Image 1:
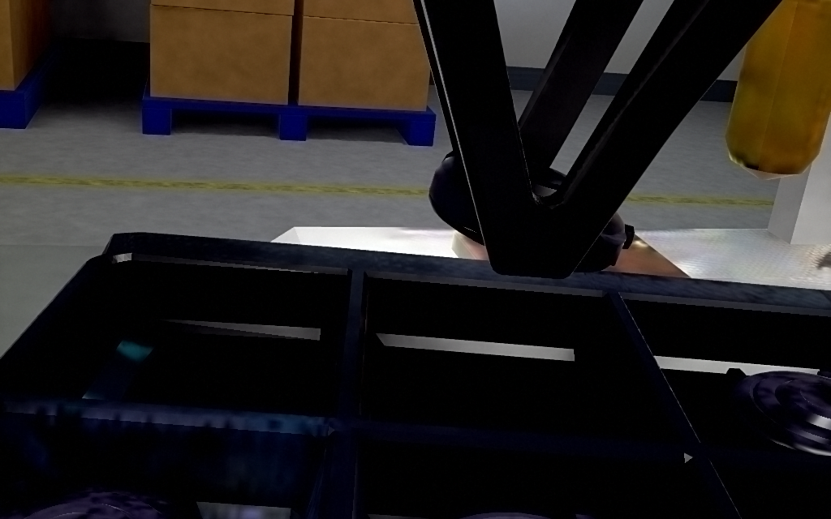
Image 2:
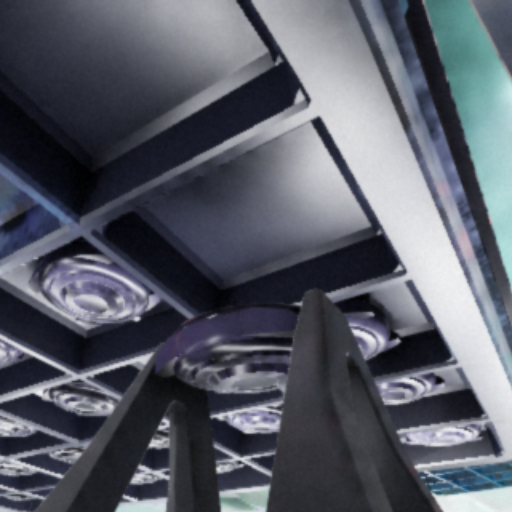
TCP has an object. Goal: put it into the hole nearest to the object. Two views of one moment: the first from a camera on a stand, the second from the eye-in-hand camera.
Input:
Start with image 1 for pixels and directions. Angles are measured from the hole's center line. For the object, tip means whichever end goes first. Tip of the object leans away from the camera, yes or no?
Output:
No
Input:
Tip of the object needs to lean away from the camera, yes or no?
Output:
Yes
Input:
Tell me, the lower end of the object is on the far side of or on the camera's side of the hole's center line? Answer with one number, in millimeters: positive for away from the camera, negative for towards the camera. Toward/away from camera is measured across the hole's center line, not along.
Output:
-0.2
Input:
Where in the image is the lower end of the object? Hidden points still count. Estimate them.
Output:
x=519, y=230
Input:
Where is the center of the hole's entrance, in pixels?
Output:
x=501, y=344
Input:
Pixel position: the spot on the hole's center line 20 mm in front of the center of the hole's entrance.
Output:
x=514, y=258
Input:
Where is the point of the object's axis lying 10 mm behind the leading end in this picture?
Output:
x=535, y=185
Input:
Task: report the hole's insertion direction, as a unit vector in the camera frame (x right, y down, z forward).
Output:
[-0.10, 0.92, 0.37]
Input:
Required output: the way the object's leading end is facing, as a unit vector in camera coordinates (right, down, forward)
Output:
[-0.30, 0.89, 0.34]
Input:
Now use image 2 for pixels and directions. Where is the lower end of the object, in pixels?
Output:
x=250, y=334
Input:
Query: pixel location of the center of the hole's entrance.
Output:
x=253, y=253
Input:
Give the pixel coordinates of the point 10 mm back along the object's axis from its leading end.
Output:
x=254, y=373
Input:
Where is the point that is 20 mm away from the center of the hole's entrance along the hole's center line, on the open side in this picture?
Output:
x=252, y=313
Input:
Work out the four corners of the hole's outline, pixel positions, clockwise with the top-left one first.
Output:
x=89, y=232, x=319, y=117, x=407, y=273, x=216, y=332
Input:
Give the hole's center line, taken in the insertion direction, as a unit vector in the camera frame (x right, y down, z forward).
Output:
[0.04, -0.80, 0.59]
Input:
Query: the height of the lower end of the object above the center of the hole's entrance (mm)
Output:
26.1 mm
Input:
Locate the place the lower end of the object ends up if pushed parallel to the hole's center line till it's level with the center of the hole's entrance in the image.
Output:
x=253, y=254
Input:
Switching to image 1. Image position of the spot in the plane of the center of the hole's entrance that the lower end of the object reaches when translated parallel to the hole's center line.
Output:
x=501, y=344
